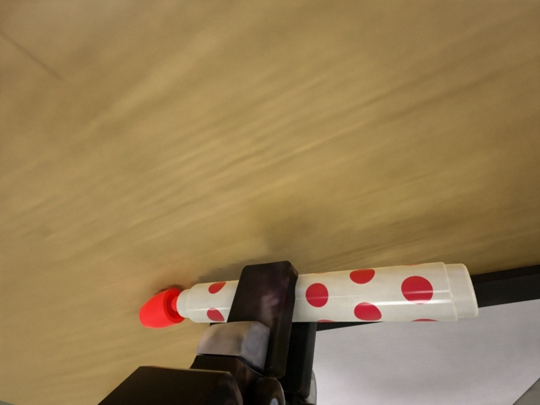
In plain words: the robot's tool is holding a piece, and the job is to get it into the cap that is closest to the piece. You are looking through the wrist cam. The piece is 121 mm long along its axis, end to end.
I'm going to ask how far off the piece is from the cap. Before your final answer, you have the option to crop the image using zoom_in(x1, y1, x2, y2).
zoom_in(150, 240, 260, 350)
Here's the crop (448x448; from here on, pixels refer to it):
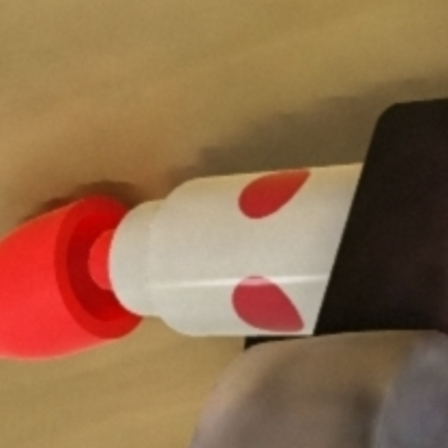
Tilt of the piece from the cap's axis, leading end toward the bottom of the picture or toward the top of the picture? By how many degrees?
Up, 12 deg
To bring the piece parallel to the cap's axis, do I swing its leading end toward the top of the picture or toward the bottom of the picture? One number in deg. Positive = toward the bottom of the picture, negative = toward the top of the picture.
12
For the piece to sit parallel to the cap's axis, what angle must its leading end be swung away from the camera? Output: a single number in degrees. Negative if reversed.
-8
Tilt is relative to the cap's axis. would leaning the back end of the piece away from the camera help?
yes
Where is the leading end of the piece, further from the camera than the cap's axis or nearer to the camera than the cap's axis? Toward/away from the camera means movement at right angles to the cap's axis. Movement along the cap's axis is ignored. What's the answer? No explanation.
Nearer
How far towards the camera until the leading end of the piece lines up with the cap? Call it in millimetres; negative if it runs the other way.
-4.6
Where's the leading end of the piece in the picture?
(104, 259)
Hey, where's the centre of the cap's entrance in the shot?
(106, 266)
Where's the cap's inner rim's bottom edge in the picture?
(120, 320)
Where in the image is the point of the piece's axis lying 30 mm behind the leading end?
(301, 250)
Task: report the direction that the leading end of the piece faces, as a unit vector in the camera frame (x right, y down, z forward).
[-0.87, 0.20, 0.46]
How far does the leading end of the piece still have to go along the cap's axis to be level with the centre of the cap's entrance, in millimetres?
3.9 mm
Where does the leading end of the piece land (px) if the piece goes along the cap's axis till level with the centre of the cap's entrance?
(79, 268)
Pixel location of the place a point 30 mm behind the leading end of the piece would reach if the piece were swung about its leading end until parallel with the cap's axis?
(310, 185)
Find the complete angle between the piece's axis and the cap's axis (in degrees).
14 deg
